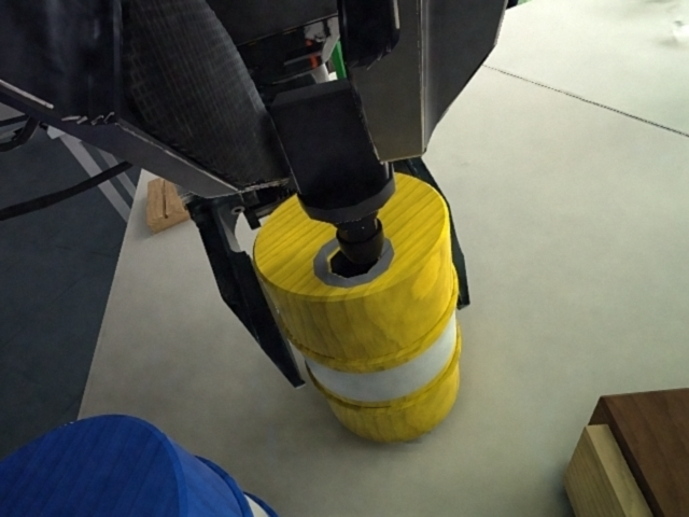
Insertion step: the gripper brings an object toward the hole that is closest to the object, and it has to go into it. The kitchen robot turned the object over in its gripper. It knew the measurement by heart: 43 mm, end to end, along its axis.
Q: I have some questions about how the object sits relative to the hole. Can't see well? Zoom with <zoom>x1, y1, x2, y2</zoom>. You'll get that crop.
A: <zoom>270, 90, 520, 340</zoom>
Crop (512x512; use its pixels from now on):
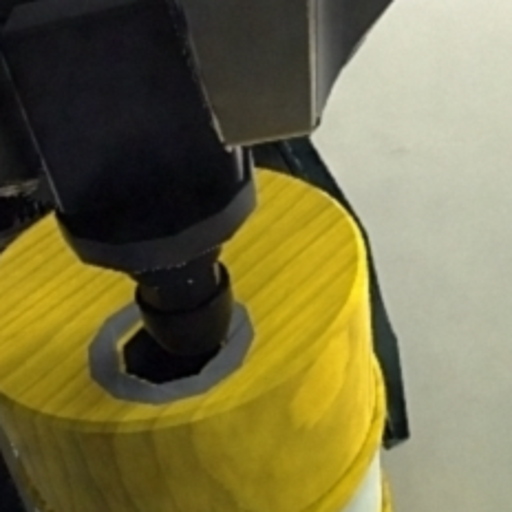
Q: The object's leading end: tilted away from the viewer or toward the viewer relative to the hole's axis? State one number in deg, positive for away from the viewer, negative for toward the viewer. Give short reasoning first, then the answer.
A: Leading end at [194, 330]
30 mm back along its center line: [134, 123]
If it were straight, that would be at [136, 119]
The difference has a component of 2.6 px toward the viewer
At about 4.24 px/mm, that's 2.6 / 4.24 = 0.6 mm
Its rear end leans asin(0.6 / 30) = 1° that way, so its leading end points away from the viewer
Answer: 1
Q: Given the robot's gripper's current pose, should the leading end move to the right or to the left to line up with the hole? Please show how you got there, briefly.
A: Leading end at [194, 330], hole at [169, 341]
Gap along the axis ≈ 1.3 mm
Pushed straight in, it lands at [196, 337]
Its miss has a component of 27.1 px to the right
Scale that way ≈ 7.63 px/mm
Offset = 27.1 / 7.63 = 3.6 mm
Answer: Left
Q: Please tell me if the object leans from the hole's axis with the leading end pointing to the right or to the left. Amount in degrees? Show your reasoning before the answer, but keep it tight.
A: Leading end at [194, 330]
30 mm back along its center line: [134, 123]
If it were straight, that would be at [136, 119]
The difference has a component of 2.8 px to the left
At about 9.65 px/mm, that's 2.8 / 9.65 = 0.3 mm
Its rear end leans asin(0.3 / 30) = 1° that way, so its leading end points to the right
Answer: Right, 1 degree
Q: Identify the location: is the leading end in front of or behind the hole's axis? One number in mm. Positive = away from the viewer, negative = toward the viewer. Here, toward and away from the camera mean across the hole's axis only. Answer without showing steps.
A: -0.8
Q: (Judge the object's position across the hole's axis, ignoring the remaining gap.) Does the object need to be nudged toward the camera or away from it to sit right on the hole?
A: Away from it
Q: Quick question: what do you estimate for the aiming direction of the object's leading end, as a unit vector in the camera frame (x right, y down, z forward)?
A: [0.24, 0.70, 0.67]
